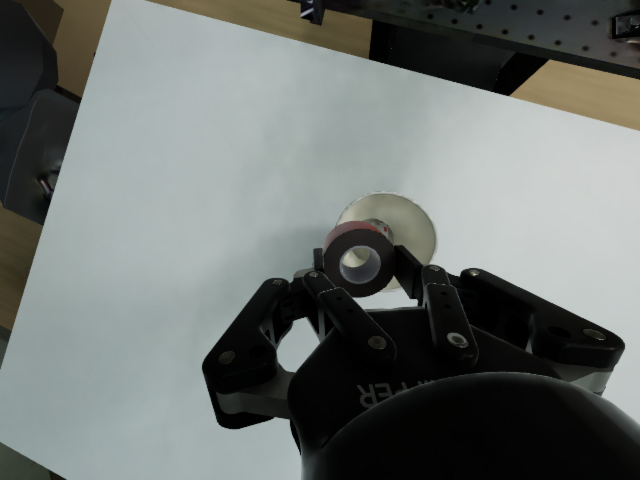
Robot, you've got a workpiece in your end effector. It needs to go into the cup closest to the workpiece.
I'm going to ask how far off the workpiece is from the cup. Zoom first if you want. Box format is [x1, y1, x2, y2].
[180, 100, 480, 400]
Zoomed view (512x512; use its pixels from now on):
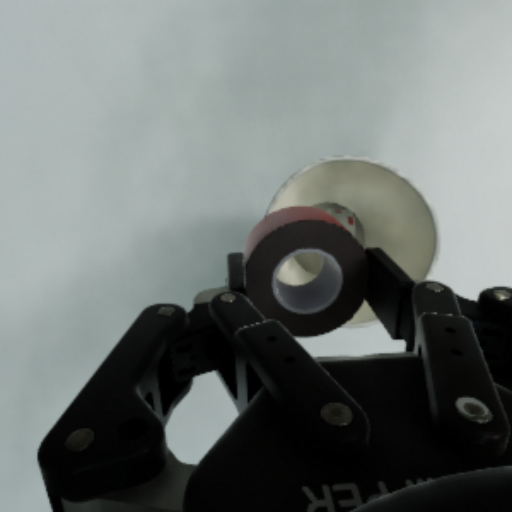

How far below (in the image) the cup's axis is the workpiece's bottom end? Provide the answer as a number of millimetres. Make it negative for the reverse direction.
9

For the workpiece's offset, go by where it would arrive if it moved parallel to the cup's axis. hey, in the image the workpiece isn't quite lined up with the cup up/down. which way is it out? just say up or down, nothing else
down

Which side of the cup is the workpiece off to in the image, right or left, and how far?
Left, 26 mm

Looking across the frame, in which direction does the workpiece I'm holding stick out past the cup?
To the left.

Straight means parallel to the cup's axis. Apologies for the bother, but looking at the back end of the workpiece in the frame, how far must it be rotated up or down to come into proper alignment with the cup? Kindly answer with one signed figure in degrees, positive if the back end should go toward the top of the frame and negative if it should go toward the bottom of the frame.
+17.1°

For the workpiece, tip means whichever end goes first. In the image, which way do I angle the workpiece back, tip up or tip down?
Tip down

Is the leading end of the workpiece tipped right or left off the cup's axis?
left

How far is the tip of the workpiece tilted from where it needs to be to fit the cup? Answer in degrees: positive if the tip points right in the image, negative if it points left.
-8.7°

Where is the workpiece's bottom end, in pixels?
(297,260)

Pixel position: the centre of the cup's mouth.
(348,241)

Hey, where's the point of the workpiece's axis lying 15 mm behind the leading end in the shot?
(303,272)

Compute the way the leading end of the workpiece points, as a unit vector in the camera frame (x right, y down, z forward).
[-0.03, -0.30, 0.95]

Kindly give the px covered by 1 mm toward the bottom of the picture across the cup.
2.0

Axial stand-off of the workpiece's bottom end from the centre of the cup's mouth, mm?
Can't tell exactly from nearly end-on: probably 6 to 28 mm. A look from the side would settle it.

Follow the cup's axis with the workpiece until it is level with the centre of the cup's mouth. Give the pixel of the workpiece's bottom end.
(296,258)

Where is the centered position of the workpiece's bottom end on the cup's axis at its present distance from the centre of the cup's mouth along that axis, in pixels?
(354,241)
